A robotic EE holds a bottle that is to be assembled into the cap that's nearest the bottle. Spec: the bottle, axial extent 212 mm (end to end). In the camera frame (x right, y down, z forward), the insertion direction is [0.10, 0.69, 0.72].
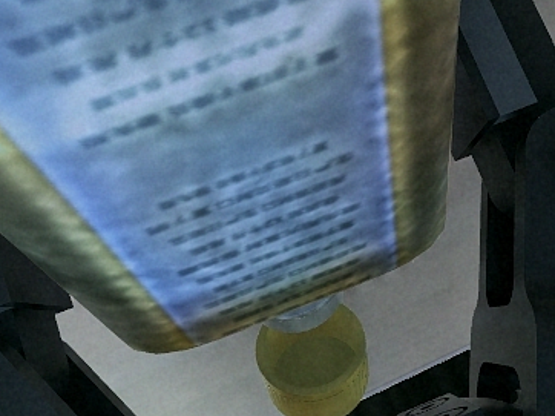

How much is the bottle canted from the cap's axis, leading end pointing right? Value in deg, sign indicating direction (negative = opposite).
+3

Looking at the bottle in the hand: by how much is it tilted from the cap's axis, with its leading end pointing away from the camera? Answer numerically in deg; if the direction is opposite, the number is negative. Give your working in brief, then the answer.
If it were straight, the bottle would be seen about 36° from end-on
It's seen about 24° from end-on
Its rear end leans 36 - 24 = 12° closer to the camera, so its leading end points farther from the camera
=> +12

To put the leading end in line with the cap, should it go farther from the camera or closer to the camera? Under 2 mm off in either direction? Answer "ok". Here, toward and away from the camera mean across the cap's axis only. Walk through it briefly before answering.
Leading end at (294, 284), cap at (310, 343)
Gap along the axis ≈ 24.4 mm
Pushed straight in, it lands at (306, 335)
Its miss has a component of 8.8 px farther from the camera
Scale that way ≈ 3.19 px/mm
Offset = 8.8 / 3.19 = 2.8 mm
=> Closer

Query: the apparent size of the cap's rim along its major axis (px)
95 px

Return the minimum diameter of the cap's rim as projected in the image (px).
83 px

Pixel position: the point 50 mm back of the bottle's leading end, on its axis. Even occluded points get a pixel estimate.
(256, 187)

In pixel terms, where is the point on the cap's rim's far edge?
(301, 304)

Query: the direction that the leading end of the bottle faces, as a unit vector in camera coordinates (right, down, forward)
[0.11, 0.51, 0.85]

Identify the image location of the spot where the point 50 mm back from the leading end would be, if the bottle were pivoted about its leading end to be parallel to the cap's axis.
(262, 142)
